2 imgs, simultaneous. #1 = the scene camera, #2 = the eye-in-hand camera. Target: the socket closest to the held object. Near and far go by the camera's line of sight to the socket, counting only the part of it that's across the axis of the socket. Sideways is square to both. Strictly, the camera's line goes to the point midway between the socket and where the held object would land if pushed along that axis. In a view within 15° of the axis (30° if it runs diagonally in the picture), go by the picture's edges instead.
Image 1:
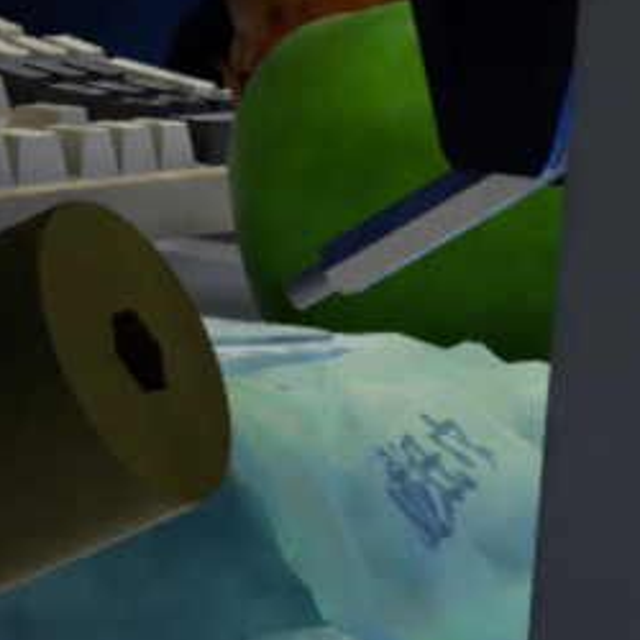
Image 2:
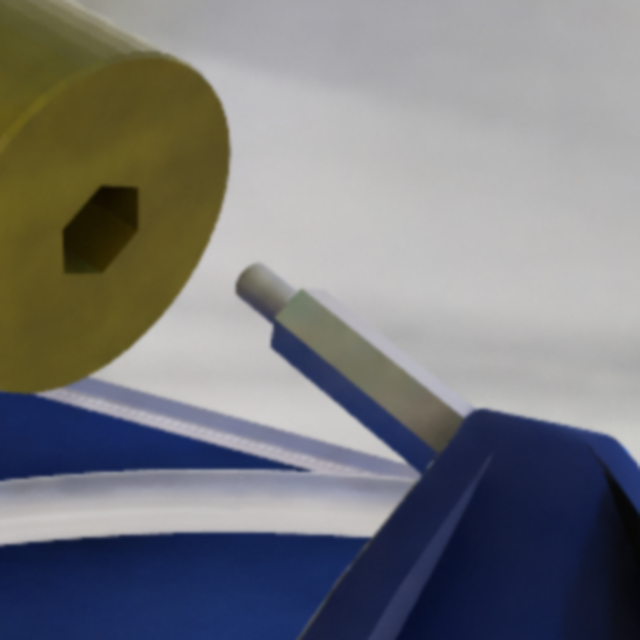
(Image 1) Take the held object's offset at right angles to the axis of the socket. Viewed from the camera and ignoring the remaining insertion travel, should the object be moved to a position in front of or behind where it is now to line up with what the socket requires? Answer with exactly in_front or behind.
in_front
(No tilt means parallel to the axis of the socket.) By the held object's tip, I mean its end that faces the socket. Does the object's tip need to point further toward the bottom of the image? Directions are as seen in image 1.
No
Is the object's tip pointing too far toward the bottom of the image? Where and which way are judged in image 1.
Yes
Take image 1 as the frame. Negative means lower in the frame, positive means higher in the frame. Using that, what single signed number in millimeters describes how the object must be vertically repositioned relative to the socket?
+1 mm
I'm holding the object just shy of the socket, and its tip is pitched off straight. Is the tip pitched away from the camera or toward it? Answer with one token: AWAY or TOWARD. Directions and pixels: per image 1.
AWAY
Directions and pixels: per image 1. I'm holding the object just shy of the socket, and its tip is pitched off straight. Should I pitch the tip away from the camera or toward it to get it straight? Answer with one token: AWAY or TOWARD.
TOWARD
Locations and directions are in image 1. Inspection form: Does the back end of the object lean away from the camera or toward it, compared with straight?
The back end leans 4° toward the camera.
